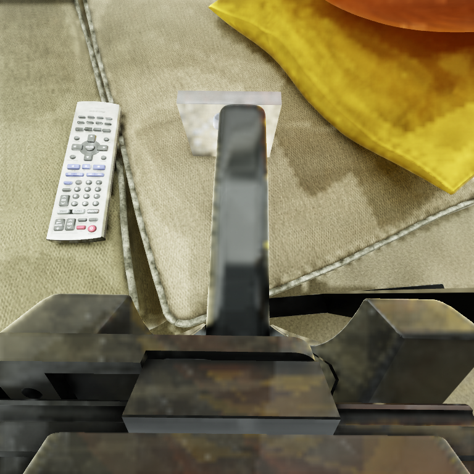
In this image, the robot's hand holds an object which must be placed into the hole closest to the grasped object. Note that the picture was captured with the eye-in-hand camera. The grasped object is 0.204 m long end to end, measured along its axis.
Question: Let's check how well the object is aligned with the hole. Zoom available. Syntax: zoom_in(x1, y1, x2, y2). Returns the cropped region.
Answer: zoom_in(150, 40, 400, 290)
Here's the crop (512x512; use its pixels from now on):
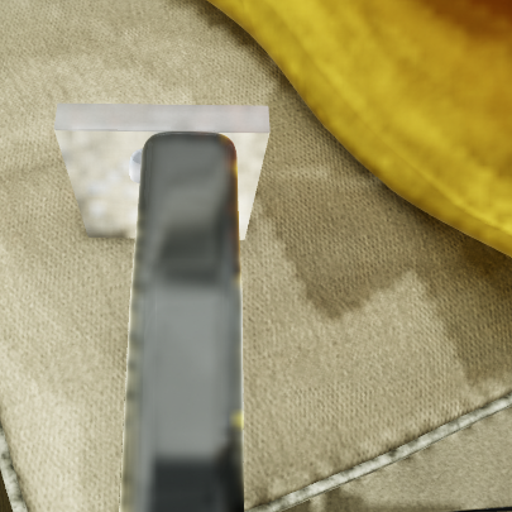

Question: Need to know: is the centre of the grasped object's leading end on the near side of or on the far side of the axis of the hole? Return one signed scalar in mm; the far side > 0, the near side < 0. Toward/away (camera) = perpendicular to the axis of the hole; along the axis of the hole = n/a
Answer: -15.1

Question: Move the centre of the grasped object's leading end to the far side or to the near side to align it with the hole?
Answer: far side

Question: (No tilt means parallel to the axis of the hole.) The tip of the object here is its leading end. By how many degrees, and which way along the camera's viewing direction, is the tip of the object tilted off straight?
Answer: 7.9° toward the camera

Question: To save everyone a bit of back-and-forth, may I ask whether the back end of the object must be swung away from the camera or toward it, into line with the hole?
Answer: Toward

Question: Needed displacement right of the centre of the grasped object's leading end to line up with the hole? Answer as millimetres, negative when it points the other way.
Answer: -7.0

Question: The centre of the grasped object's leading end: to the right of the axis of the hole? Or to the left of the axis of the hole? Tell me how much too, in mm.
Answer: right, 7.0 mm
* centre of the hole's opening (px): (174, 168)
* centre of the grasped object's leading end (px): (189, 144)
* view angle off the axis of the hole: 42.3°
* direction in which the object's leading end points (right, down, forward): [0.02, -0.99, 0.15]
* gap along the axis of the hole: 2.6 mm
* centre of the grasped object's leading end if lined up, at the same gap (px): (174, 172)
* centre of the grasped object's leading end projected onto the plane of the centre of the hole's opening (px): (189, 139)
